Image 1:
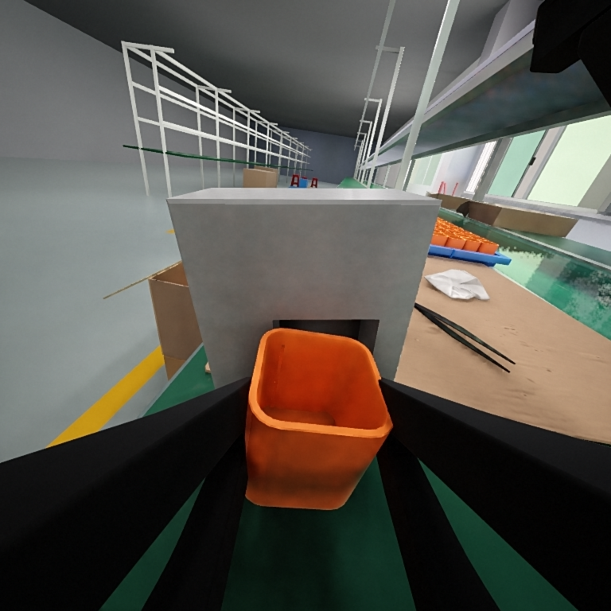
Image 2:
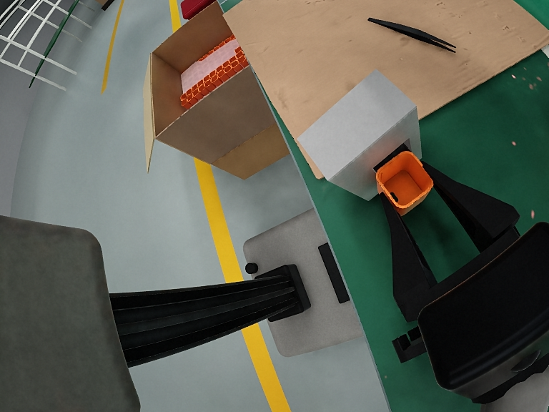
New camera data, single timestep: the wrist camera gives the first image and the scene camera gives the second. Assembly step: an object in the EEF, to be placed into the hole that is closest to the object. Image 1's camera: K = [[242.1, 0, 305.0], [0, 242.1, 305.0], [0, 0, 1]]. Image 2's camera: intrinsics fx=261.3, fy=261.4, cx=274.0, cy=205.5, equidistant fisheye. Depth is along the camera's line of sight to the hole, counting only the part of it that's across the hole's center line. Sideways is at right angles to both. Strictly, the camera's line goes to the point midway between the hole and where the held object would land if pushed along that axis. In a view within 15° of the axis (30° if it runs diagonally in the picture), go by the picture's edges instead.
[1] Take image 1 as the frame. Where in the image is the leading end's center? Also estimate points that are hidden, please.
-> (305,373)
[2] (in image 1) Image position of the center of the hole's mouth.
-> (323,363)
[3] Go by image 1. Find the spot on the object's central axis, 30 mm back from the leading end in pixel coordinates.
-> (308,468)
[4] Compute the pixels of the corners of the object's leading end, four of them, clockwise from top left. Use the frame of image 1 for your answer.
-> (273,325), (357,337), (330,410), (261,403)
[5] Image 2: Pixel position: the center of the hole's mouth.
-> (394,160)
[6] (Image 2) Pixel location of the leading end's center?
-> (389,168)
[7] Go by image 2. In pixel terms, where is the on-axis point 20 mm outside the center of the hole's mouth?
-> (411,181)
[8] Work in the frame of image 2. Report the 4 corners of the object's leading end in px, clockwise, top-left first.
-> (374,171), (404,148), (402,166), (376,185)
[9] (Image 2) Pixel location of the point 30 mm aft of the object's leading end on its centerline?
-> (414,201)
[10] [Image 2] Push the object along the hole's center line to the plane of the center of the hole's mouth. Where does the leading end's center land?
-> (387,166)
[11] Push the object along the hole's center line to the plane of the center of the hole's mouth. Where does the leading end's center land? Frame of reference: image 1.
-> (305,368)
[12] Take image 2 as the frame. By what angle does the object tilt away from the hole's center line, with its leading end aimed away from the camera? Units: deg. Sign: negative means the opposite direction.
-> 0
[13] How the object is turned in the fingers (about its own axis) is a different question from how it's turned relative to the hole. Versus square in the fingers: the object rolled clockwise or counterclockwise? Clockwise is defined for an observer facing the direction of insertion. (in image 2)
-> Clockwise
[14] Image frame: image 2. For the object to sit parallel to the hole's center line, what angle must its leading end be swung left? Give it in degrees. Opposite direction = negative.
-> 0
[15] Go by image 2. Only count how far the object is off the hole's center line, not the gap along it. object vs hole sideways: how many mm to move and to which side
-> 6.4 mm, right
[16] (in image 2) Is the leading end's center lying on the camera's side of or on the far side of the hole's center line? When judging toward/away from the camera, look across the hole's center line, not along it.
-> Far side
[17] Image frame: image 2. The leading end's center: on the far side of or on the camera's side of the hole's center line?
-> Far side
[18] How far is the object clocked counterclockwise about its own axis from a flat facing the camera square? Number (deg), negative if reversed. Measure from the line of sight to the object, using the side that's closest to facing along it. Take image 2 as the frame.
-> -13
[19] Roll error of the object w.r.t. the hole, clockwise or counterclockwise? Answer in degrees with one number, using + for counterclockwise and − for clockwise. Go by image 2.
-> -11
